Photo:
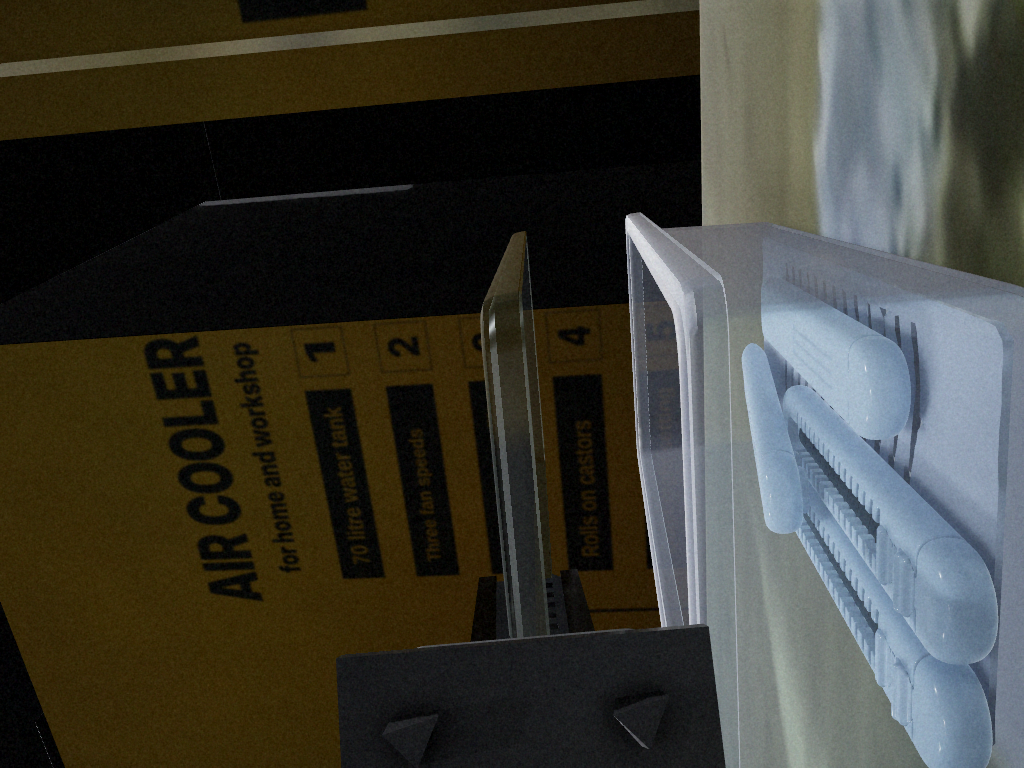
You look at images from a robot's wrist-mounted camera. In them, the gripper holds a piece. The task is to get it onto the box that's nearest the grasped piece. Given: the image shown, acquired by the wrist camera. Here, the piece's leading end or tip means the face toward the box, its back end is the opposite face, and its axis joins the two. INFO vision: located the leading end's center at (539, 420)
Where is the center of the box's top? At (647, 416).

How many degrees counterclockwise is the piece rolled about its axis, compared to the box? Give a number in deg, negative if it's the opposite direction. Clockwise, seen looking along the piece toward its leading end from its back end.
1
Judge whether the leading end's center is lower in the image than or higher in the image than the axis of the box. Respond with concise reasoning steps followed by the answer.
Leading end at (539, 420), box at (647, 416)
Gap along the axis ≈ 35.7 mm
Pushed straight on, it lands at (646, 414)
Its miss has a component of 2.3 px toward the top of the picture
Scale that way ≈ 3.03 px/mm
Offset = 2.3 / 3.03 = 0.8 mm
Answer: Higher
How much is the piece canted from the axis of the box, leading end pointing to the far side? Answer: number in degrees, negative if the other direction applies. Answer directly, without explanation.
4
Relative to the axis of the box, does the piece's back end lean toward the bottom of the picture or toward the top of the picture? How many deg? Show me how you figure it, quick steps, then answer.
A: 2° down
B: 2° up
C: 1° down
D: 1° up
Leading end at (539, 420)
10 mm back along its center line: (509, 422)
If it were straight, that would be at (509, 421)
The difference has a component of 0.8 px toward the bottom of the picture
At about 2.98 px/mm, that's 0.8 / 2.98 = 0.3 mm
Its back end leans asin(0.3 / 10) = 2° that way, so its leading end points toward the top of the picture
Answer: A
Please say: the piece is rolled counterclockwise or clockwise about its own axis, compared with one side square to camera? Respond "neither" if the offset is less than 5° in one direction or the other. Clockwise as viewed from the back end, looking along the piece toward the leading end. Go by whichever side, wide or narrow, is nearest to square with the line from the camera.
Clockwise
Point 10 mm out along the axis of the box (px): (616, 418)
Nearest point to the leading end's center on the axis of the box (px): (539, 422)
